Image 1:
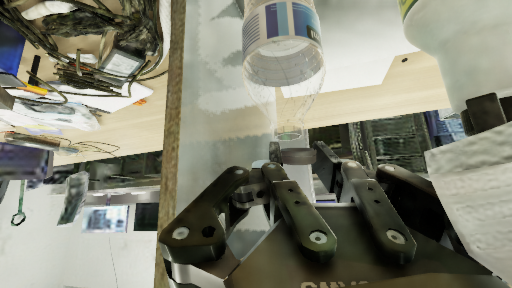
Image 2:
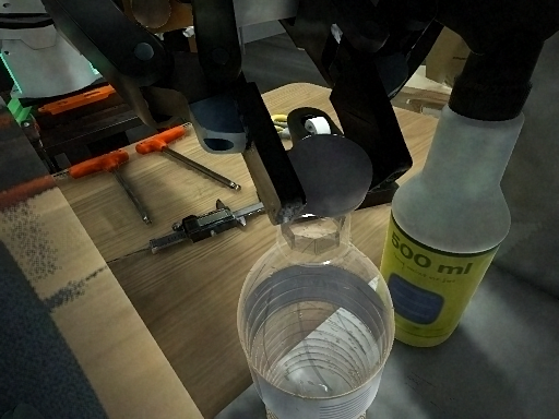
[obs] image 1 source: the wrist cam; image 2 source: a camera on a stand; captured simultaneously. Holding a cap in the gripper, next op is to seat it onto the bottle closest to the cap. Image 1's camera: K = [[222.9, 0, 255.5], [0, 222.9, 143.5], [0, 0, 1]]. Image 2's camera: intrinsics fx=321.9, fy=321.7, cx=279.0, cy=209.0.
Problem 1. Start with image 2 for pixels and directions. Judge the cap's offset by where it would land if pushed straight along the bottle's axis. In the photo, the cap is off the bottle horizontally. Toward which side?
The right side

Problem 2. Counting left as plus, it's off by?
-3.7 mm

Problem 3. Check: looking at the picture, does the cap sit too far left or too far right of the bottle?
Too far right

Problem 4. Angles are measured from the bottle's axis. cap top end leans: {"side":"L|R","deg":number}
{"side":"R","deg":8.2}

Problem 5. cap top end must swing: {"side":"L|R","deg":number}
{"side":"L","deg":8.2}

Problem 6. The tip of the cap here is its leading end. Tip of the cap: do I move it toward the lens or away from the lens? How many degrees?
Toward the lens, 17.7°

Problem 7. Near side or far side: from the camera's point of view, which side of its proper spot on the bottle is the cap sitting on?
Far side
